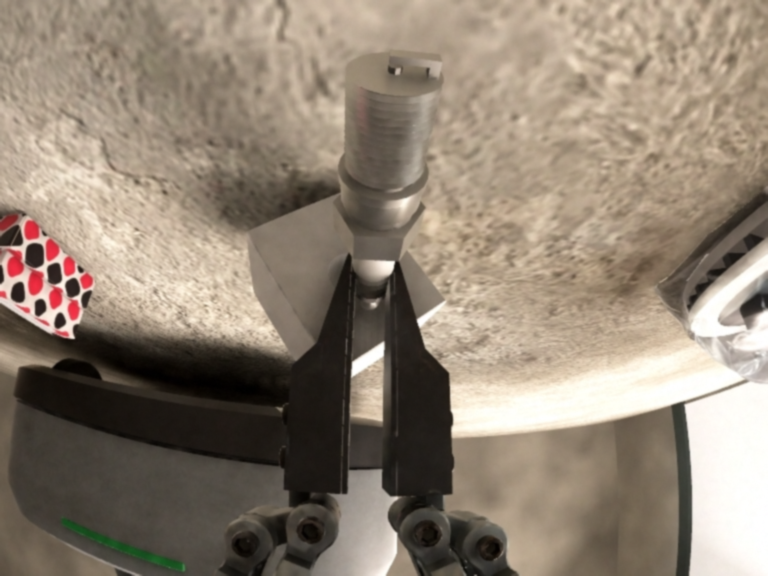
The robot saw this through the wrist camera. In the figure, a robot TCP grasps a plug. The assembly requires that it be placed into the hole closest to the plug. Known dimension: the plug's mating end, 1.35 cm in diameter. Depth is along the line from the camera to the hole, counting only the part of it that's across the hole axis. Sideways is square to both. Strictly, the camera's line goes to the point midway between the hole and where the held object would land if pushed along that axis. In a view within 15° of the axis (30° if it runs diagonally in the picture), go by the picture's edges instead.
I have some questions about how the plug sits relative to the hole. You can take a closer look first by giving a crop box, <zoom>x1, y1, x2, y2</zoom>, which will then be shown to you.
<zoom>280, 180, 510, 410</zoom>
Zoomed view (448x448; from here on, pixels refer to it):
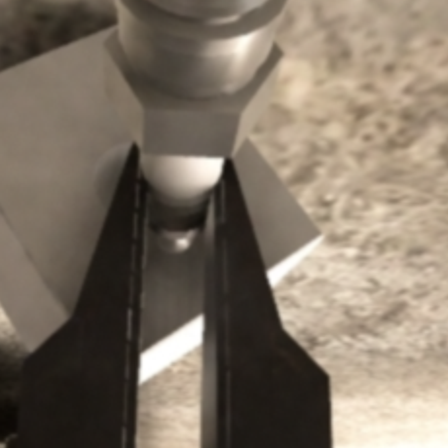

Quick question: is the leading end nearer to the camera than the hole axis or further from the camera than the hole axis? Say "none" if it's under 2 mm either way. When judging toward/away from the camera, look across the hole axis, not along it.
Nearer

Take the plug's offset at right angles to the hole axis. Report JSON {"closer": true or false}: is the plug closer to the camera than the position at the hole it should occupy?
{"closer": true}
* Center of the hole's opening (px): (138, 181)
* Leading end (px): (173, 237)
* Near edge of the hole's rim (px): (120, 218)
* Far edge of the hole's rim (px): (156, 147)
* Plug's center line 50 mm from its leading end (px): (198, 6)
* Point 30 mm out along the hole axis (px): (183, 72)
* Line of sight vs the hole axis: 30°
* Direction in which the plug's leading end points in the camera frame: [-0.08, 0.47, 0.88]
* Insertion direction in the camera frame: [-0.27, 0.43, 0.86]
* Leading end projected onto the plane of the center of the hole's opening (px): (169, 244)
